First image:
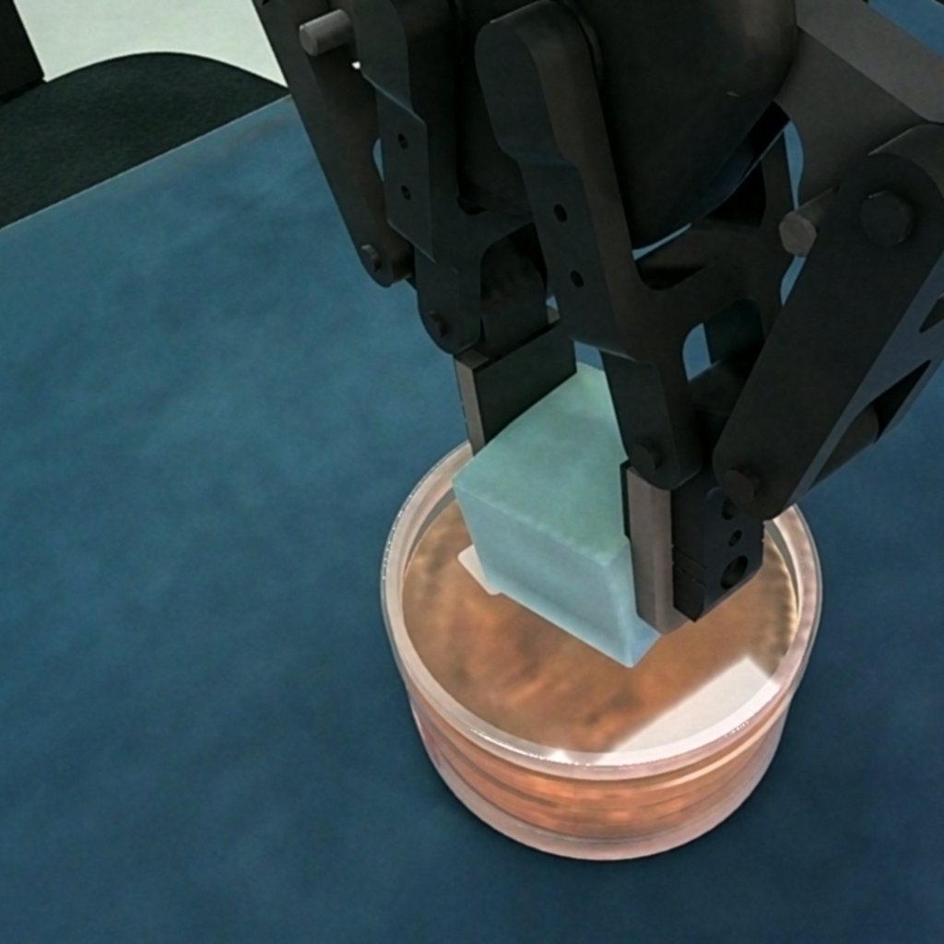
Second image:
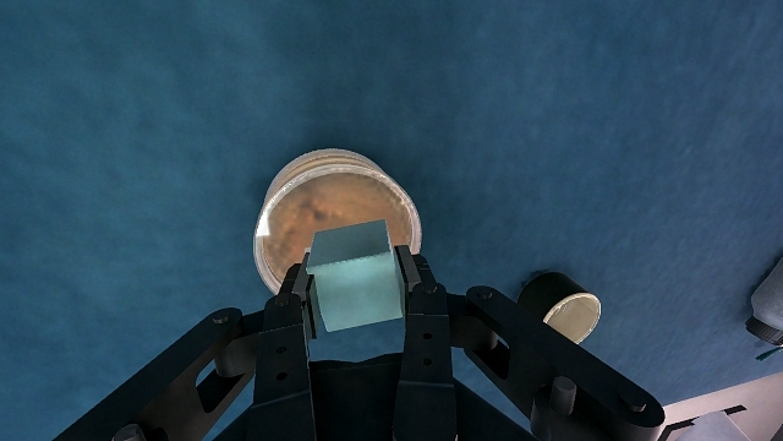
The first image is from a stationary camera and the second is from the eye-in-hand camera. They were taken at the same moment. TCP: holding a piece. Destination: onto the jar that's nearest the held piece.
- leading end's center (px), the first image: [614, 561]
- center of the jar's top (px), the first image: [596, 563]
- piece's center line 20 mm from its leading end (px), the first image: [598, 493]
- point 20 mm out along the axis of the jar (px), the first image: [596, 503]
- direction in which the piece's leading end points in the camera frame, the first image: [0.23, 0.68, 0.70]
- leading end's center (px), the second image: [357, 255]
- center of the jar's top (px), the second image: [343, 248]
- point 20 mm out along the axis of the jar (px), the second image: [348, 267]
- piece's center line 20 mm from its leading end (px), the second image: [357, 279]
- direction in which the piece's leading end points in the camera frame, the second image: [-0.10, -0.45, 0.89]
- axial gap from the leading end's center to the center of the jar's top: 8 mm
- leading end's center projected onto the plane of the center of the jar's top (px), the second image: [354, 248]
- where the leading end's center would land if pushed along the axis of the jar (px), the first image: [613, 584]
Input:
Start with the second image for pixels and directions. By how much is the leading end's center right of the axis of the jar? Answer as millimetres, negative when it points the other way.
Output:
6
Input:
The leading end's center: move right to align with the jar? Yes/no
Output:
no
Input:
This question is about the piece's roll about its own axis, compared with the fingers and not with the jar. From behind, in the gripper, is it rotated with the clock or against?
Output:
against
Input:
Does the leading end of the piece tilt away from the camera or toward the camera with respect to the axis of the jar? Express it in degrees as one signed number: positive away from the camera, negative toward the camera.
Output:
-1
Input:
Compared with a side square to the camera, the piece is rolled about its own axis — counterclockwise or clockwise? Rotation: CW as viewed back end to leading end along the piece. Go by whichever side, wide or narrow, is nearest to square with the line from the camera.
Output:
counterclockwise
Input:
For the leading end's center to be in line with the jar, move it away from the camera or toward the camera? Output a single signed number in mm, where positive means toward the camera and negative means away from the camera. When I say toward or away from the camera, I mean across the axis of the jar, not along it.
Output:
2
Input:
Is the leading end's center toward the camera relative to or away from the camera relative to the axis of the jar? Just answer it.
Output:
away
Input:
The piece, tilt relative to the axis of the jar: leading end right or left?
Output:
right
